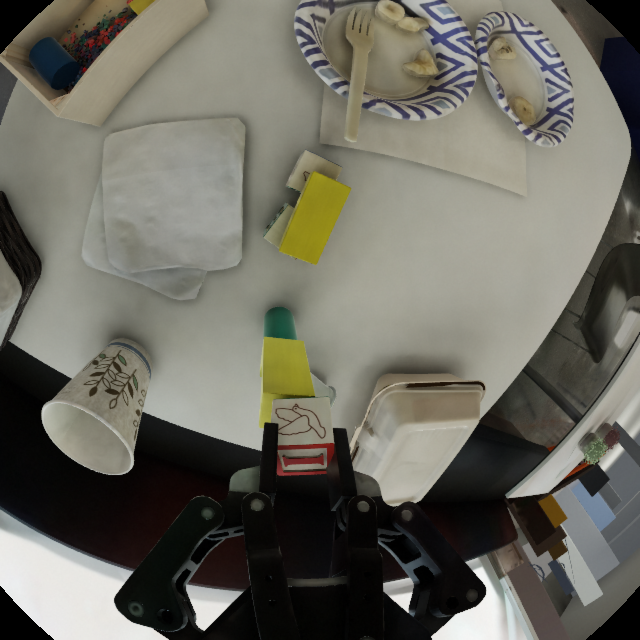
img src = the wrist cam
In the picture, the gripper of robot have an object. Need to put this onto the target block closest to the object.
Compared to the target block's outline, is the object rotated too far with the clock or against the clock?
against

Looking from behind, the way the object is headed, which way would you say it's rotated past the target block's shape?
Counterclockwise.

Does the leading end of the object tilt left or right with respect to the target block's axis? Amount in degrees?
6 deg right

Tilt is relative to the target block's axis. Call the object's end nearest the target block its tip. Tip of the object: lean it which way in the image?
Left

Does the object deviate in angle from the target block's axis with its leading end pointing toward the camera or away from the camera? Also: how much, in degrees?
4 deg toward

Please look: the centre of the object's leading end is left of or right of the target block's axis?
right
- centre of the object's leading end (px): [302, 415]
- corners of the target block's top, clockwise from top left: [262, 392], [316, 396], [306, 431], [258, 428]
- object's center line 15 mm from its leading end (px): [303, 437]
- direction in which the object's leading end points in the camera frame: [-0.05, -0.52, 0.85]
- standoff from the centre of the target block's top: 5 mm
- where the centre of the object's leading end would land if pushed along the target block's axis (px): [301, 409]
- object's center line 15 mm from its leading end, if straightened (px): [306, 435]
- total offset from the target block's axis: 9 mm
